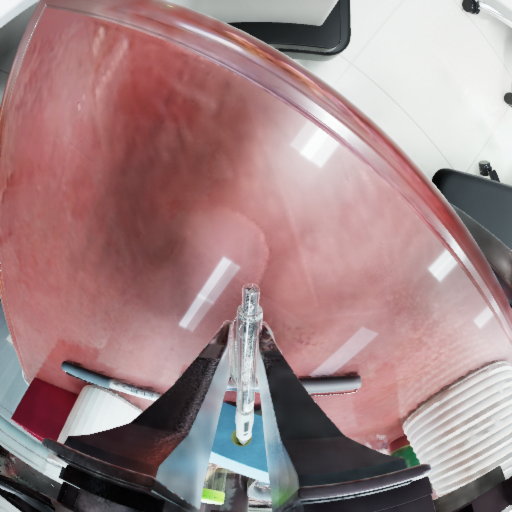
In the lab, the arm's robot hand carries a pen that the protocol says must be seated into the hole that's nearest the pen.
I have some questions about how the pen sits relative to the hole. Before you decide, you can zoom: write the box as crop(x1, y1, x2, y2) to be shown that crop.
crop(180, 400, 280, 500)
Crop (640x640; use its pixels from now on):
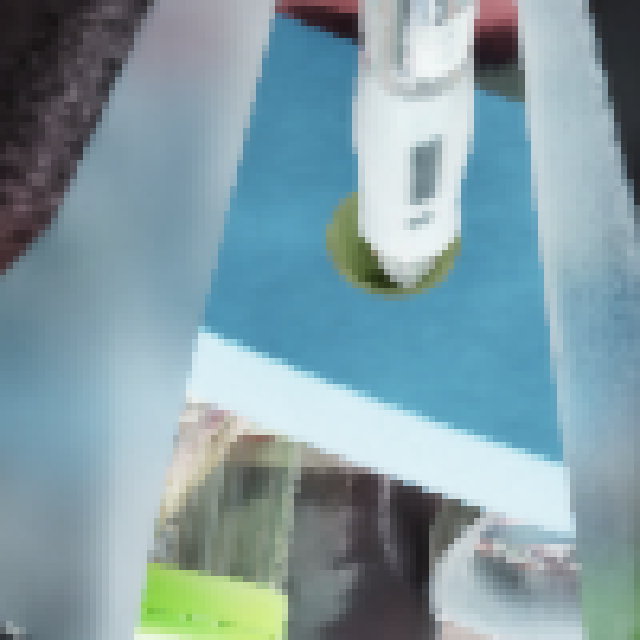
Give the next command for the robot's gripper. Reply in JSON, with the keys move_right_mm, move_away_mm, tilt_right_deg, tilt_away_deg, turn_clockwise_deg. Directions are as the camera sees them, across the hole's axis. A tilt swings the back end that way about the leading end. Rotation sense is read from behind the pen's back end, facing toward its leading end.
{"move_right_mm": -1.8, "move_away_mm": 7.0, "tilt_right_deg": 1, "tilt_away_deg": -4, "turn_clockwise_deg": 0}
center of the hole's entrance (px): [393, 239]
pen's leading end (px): [405, 274]
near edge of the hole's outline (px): [389, 289]
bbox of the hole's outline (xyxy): [336, 190, 450, 289]
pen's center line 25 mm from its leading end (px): [409, 194]
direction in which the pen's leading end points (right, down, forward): [-0.05, 0.90, 0.44]
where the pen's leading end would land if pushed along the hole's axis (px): [404, 290]
